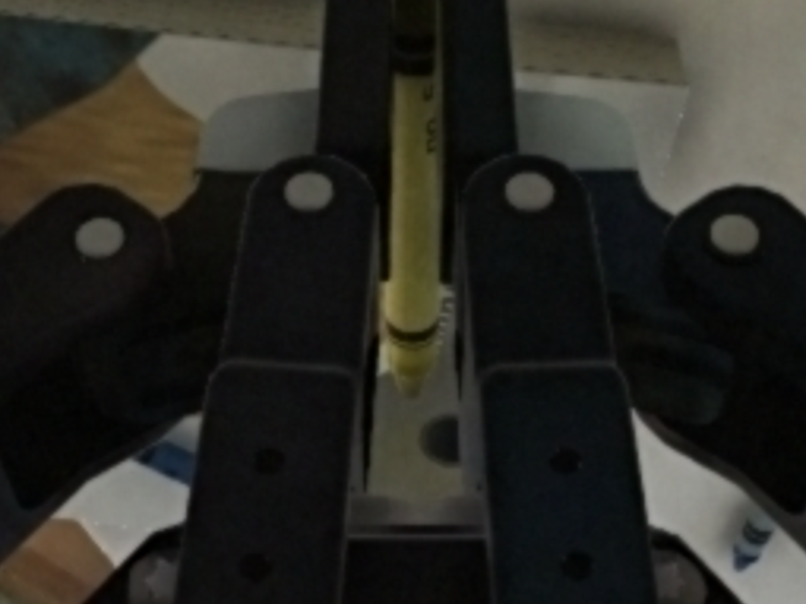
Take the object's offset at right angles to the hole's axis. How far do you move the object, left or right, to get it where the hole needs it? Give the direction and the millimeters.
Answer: 7.0 mm right

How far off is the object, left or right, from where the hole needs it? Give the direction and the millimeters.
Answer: 7.0 mm left

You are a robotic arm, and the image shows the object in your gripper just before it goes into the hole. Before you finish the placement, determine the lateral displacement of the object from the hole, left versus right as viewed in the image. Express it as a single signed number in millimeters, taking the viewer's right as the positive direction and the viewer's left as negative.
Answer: -7.0 mm

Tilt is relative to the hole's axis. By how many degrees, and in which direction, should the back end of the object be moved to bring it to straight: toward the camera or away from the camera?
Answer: 7°, away from the camera

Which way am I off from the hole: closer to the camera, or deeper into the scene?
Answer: Deeper into the scene.

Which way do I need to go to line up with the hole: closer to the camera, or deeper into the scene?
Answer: Closer to the camera.

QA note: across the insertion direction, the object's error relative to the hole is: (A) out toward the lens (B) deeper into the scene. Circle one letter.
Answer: B
